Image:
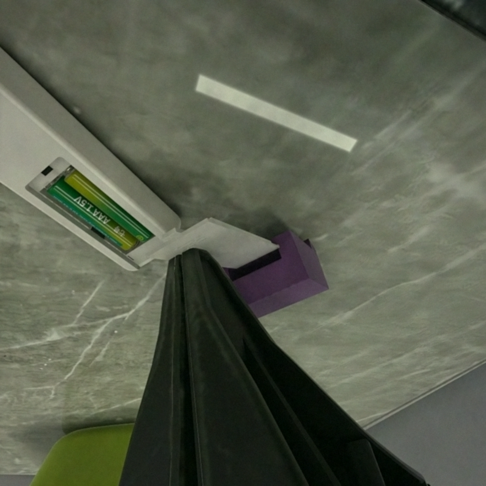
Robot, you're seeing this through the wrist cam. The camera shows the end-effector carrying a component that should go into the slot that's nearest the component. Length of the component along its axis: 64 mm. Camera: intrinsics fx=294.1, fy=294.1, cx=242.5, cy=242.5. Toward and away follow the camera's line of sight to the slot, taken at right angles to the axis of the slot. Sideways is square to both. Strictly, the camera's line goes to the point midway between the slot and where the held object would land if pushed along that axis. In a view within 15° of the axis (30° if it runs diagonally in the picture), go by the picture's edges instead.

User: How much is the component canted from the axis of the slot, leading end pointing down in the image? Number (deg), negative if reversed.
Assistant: -5
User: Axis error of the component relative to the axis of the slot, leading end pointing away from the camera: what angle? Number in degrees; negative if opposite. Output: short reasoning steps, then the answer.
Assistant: Leading end at x=257, y=257
50 mm back along its center line: x=197, y=242
If it were straight, that would be at x=191, y=224
The difference has a component of 12.4 px closer to the camera
At about 2.32 px/mm, that's 12.4 / 2.32 = 5.3 mm
Its back end leans asin(5.3 / 50) = 6° that way, so its leading end points farther from the camera
So: 6
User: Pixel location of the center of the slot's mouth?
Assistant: x=253, y=264
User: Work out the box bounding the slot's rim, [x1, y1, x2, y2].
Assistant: [227, 245, 281, 282]
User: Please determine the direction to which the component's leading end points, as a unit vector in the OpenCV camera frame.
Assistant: [0.43, 0.13, 0.89]
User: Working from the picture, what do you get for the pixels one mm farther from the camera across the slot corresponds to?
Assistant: 1.8
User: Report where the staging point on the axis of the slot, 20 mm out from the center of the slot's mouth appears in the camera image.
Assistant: x=232, y=254
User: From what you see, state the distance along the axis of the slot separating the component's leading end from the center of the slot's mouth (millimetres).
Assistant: 1.7 mm
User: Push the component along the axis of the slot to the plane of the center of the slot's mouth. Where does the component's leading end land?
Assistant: x=259, y=257
